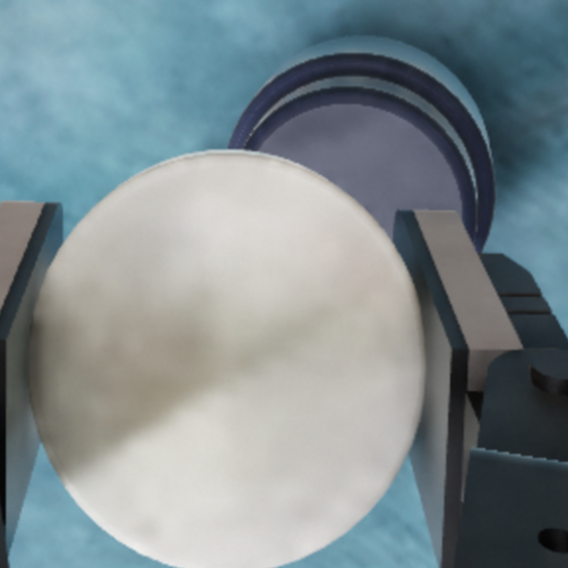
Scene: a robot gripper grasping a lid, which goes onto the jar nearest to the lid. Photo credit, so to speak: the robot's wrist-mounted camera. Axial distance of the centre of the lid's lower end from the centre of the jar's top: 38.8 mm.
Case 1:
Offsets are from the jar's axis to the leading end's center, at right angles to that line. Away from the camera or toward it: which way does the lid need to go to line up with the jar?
toward

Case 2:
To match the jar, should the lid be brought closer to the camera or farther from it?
Closer

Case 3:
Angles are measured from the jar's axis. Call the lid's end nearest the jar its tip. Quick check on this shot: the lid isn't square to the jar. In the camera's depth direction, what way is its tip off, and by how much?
Away from the camera, 14.8°

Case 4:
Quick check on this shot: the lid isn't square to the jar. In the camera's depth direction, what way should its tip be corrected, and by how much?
Toward the camera, 14.8°

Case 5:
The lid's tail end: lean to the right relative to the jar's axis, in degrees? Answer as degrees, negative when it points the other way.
5.4
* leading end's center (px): (227, 337)
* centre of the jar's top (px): (349, 214)
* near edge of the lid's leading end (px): (286, 159)
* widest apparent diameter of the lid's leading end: 386 px
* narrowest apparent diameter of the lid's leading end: 367 px
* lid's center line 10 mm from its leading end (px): (227, 354)
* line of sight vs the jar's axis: 17.0°
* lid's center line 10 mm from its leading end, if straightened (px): (210, 375)
